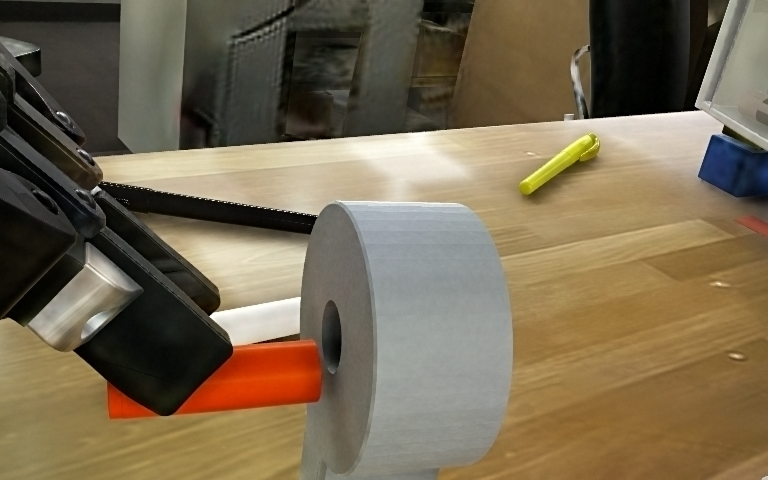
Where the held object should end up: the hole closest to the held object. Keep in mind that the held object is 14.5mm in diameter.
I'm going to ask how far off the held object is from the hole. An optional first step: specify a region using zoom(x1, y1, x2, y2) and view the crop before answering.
zoom(190, 260, 410, 480)
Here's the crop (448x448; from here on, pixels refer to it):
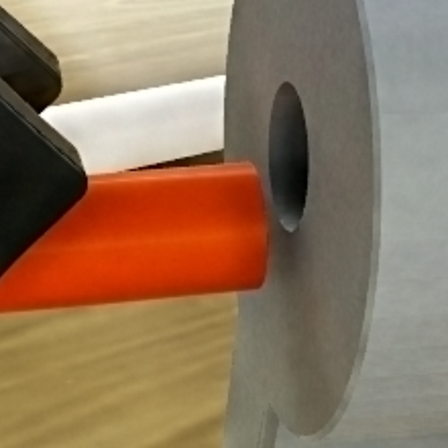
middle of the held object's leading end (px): [255, 225]
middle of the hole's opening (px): [287, 156]
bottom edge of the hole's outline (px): [290, 231]
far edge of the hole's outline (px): [268, 158]
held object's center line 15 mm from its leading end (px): [124, 236]
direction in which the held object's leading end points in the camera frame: [0.96, -0.04, 0.28]
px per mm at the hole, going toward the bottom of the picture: 8.8
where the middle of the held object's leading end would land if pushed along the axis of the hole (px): [285, 223]
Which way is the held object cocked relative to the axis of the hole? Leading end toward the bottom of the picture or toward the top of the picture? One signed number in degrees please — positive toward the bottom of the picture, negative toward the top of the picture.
-2
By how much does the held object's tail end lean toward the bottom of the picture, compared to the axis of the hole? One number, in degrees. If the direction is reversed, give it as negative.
+2
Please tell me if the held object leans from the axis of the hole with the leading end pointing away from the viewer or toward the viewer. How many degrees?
3 deg toward
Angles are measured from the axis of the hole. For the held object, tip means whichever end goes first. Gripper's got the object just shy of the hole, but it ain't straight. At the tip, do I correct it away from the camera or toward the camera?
Away
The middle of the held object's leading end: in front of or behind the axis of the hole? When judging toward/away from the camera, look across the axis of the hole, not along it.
behind
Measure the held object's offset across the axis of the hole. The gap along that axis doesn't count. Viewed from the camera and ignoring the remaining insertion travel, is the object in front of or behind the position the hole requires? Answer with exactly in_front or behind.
behind
